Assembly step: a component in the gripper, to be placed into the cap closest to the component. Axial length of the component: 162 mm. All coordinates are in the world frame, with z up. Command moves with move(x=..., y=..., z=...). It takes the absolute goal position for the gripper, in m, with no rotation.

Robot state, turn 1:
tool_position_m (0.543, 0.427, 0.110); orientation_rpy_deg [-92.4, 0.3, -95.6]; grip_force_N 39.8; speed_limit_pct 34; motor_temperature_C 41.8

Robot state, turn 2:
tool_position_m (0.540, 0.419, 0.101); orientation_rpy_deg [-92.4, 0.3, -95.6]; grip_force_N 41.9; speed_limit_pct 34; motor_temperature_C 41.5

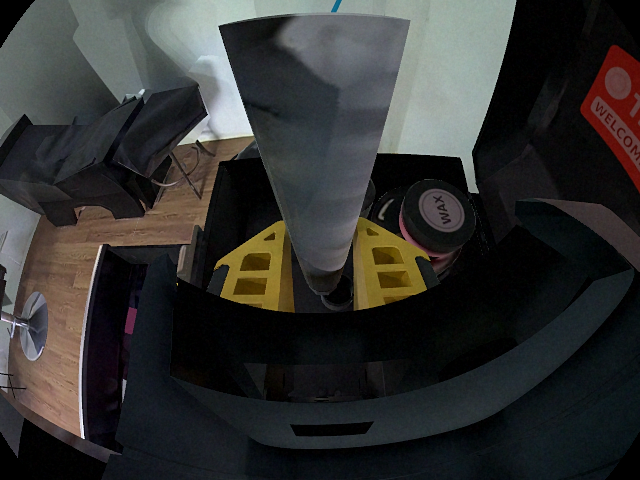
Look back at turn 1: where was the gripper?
(0.543, 0.427, 0.110)
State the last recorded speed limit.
34%
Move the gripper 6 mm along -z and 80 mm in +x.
move(x=0.620, y=0.419, z=0.095)
